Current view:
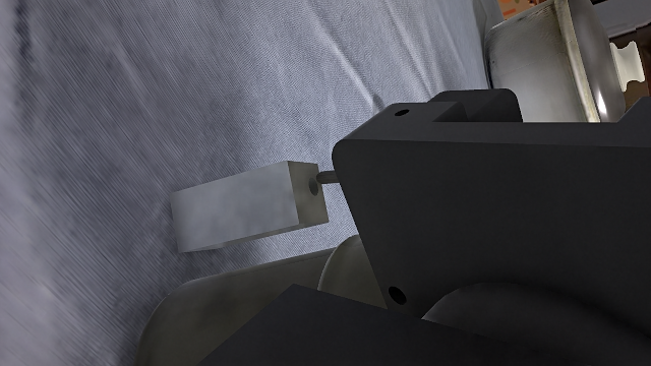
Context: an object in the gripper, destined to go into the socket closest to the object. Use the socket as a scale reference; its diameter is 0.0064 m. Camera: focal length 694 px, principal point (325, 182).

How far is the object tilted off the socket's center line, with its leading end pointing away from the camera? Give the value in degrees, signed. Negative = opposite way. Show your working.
If it were straight, the object would be seen about 63° from end-on
It's seen about 55° from end-on
Its tail end leans 63 - 55 = 8° closer to the camera, so its leading end points farther from the camera
Answer: 8
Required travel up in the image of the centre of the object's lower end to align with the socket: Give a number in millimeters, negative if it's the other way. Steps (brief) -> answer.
Leading end at (318, 178), socket at (313, 186)
Gap along the axis ≈ 1.0 mm
Pushed straight in, it lands at (316, 178)
Its miss has a component of 7.0 px up in the image
Scale that way ≈ 2.94 px/mm
Offset = 7.0 / 2.94 = 2.4 mm
Answer: -2.4
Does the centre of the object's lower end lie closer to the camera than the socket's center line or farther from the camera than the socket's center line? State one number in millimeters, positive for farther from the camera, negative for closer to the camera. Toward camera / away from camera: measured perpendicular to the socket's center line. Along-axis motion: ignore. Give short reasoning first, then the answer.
Leading end at (318, 178), socket at (313, 186)
Gap along the axis ≈ 1.0 mm
Pushed straight in, it lands at (316, 178)
Its miss has a component of 4.6 px farther from the camera
Scale that way ≈ 1.33 px/mm
Offset = 4.6 / 1.33 = 3.5 mm
Answer: 3.5
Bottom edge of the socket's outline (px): (315, 195)
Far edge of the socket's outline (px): (317, 185)
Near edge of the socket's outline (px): (309, 187)
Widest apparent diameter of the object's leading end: 13 px
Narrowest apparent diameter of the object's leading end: 7 px
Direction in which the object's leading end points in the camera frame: [-0.82, 0.07, 0.57]
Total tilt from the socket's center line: 12°
